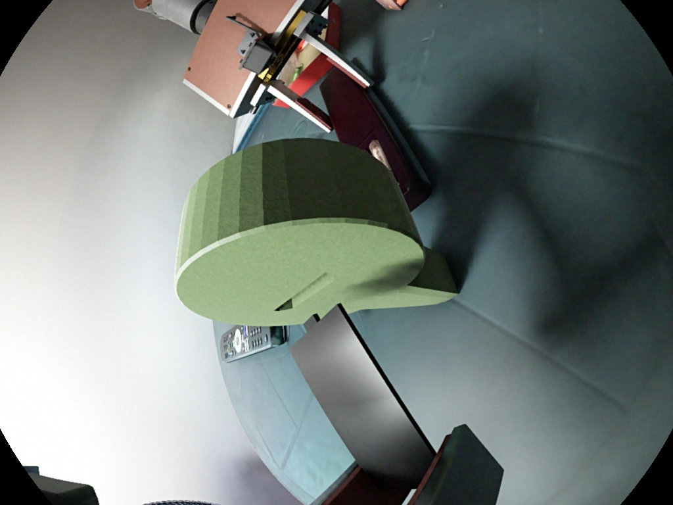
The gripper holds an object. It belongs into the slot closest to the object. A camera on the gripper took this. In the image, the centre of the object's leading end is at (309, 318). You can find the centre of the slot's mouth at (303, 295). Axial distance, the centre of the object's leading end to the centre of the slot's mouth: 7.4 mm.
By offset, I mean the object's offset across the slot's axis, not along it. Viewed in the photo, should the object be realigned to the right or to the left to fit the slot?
Left

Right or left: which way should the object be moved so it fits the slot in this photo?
left

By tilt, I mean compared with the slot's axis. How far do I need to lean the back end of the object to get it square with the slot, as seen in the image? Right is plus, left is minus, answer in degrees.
-19°

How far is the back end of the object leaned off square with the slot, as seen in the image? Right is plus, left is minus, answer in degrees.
19°
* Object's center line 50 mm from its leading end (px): (401, 466)
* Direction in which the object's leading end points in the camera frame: [-0.50, -0.77, 0.39]
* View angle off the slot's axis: 71°
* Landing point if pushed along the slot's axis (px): (305, 294)
